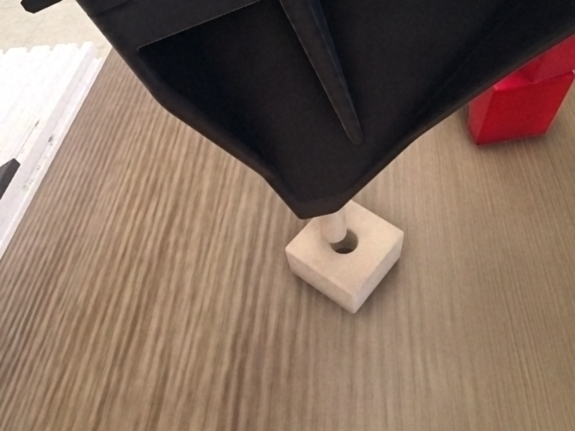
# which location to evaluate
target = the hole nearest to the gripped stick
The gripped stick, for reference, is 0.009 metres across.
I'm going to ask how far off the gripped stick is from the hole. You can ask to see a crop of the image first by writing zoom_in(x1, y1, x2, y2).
zoom_in(270, 210, 370, 310)
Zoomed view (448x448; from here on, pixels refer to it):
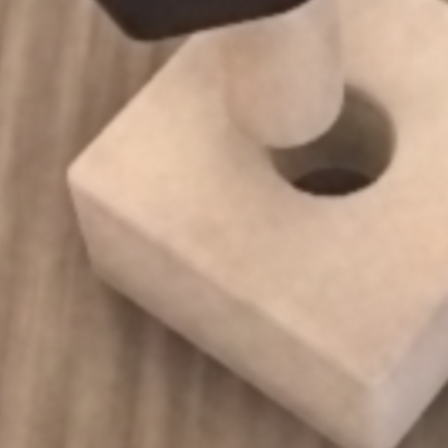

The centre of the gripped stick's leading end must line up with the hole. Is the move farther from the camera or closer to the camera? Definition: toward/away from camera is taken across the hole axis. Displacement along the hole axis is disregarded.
Closer

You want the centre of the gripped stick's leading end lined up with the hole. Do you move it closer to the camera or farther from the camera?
Closer

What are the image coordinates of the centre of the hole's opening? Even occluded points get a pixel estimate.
(330, 137)

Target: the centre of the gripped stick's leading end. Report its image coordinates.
(282, 98)

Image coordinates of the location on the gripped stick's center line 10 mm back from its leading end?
(277, 22)

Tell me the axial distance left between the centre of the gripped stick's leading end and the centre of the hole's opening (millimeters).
2 mm

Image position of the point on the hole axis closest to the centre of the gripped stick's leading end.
(329, 125)

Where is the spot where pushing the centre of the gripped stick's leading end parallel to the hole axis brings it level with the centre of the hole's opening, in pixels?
(283, 109)

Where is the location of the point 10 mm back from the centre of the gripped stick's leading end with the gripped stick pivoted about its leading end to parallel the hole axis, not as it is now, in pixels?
(276, 23)
